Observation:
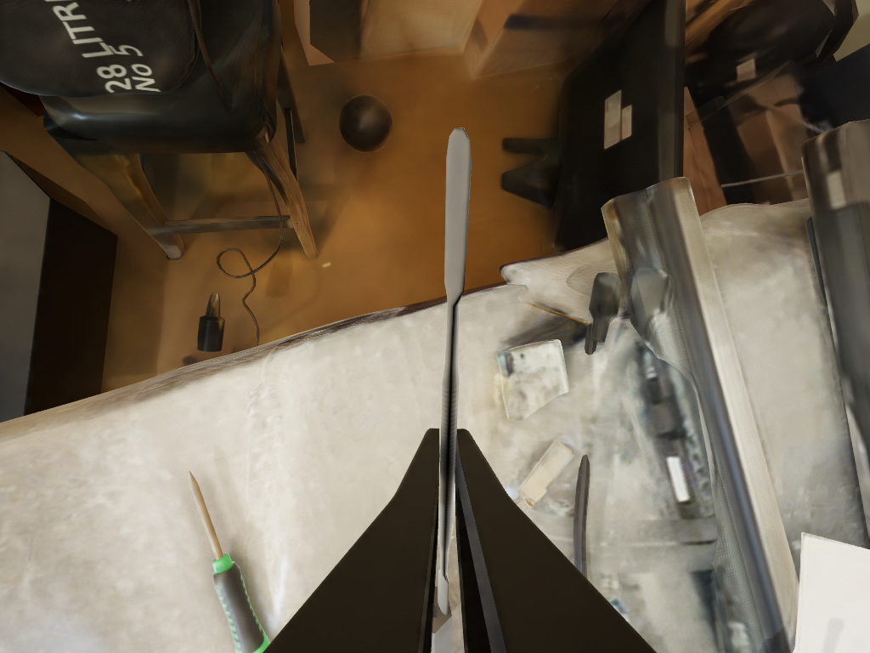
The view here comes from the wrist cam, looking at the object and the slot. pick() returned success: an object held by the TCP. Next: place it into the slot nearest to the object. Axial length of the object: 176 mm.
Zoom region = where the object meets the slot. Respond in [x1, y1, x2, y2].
[390, 550, 490, 650]
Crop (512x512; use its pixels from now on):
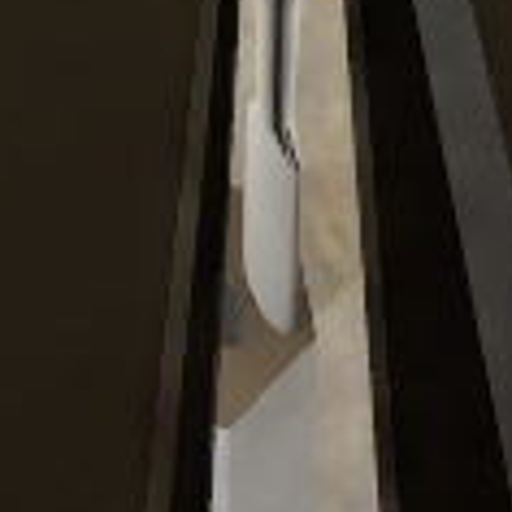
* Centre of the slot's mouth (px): (206, 292)
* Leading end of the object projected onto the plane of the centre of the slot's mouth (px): (267, 318)
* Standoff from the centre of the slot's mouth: 1 mm
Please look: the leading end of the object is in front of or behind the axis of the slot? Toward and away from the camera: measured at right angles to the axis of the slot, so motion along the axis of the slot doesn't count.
In front
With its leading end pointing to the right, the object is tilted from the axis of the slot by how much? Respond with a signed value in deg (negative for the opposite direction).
-1
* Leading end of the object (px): (267, 315)
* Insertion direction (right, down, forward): [0.00, 0.84, 0.54]
